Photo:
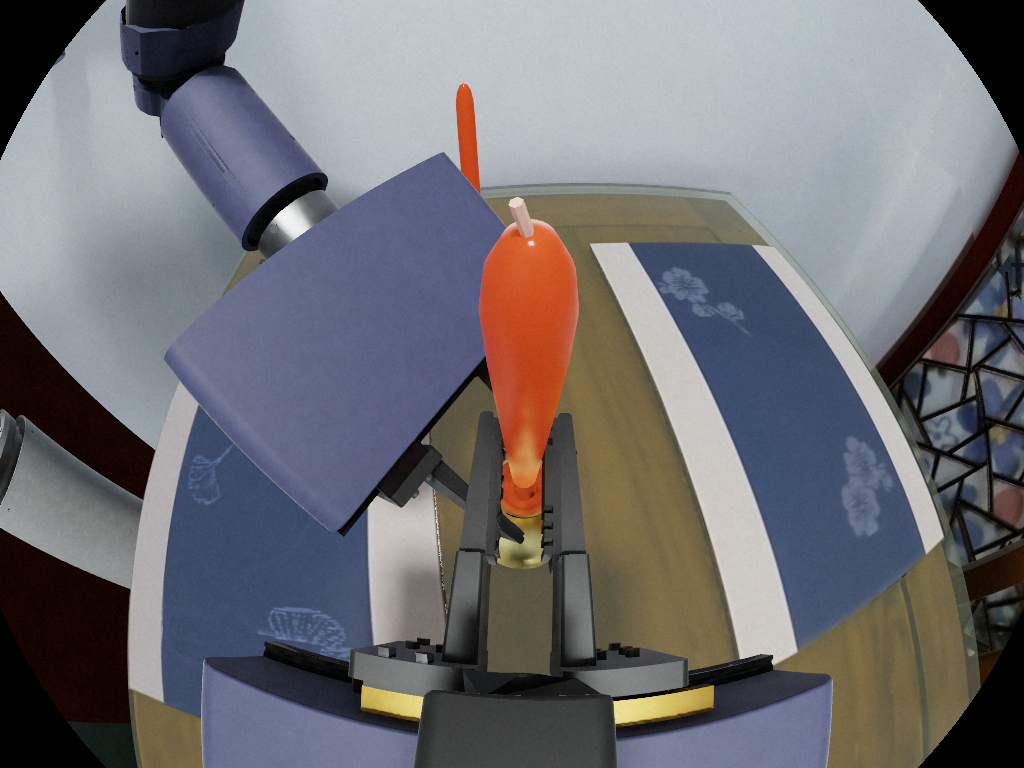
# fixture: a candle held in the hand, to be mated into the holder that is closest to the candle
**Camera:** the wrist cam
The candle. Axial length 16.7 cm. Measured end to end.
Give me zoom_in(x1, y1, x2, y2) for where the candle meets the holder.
zoom_in(450, 410, 570, 530)
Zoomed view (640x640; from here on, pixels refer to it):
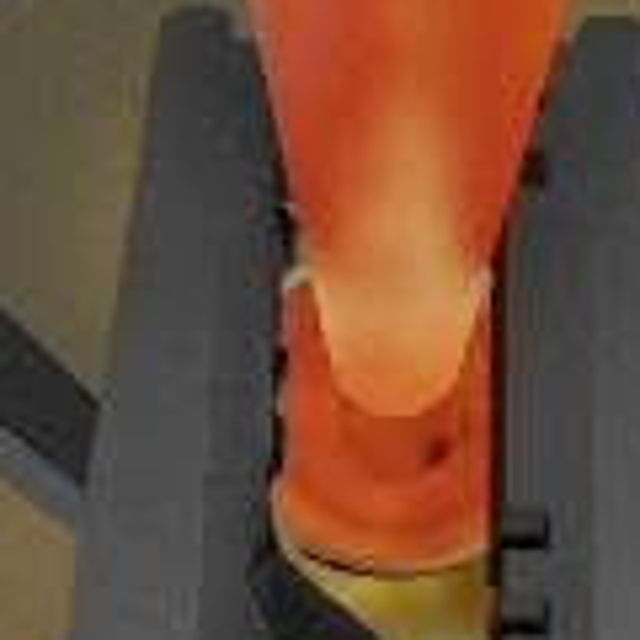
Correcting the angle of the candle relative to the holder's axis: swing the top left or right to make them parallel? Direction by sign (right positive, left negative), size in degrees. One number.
0
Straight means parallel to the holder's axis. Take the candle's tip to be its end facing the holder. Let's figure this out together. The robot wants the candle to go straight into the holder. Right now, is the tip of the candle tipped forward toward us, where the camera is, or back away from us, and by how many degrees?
Back away from us, 16 degrees.
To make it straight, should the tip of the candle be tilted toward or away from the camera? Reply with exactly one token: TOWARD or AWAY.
TOWARD
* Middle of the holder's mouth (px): (397,402)
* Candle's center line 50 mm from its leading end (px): (398,273)
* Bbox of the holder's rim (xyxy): [237, 259, 556, 554]
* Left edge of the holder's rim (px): (237,394)
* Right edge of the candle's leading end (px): (460,356)
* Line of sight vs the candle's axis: 6°
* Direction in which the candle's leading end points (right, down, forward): [0.03, 0.34, 0.94]
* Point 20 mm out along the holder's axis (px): (400,321)
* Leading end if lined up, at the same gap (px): (399,349)
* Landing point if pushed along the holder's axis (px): (393,406)
